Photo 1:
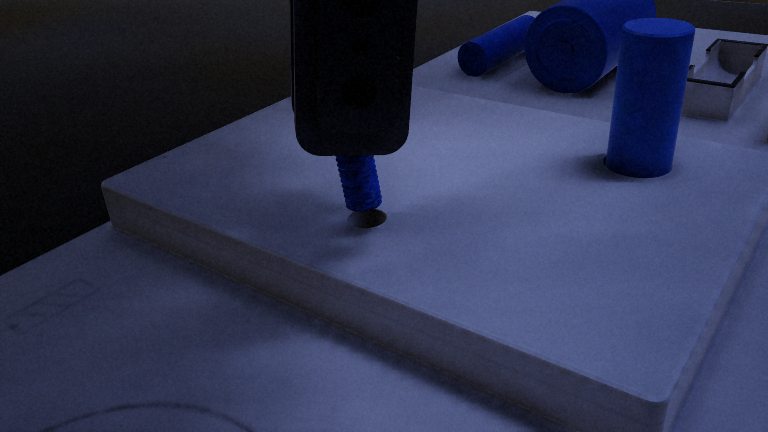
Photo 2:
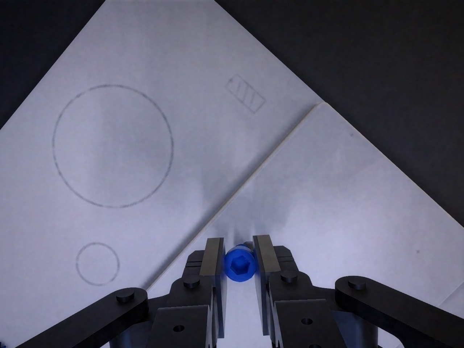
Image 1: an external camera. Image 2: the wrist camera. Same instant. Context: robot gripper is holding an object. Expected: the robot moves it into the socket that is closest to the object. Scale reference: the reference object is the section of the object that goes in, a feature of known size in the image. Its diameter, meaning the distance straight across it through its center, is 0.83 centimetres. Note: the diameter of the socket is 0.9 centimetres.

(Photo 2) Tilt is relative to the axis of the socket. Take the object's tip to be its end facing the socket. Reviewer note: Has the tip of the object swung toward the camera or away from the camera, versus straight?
The tip has swung 6° away from the camera.

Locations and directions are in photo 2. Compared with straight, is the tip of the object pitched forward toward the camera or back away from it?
The tip is pitched back away from the camera.

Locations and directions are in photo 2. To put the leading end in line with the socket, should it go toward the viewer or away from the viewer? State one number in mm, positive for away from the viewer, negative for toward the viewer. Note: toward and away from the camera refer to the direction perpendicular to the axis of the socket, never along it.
0
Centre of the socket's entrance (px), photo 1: (367, 217)
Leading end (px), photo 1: (364, 204)
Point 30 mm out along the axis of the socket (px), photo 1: (357, 95)
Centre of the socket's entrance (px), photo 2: (249, 250)
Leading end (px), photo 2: (241, 252)
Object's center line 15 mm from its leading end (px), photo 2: (240, 259)
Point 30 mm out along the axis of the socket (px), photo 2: (248, 272)
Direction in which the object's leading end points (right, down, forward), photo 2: [0.05, 0.03, 1.00]
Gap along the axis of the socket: 6 mm
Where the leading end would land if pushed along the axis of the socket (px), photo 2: (241, 249)
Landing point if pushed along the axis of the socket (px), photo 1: (366, 225)

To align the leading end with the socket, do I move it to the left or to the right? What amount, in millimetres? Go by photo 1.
0 mm

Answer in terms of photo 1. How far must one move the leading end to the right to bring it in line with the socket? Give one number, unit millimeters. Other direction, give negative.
0
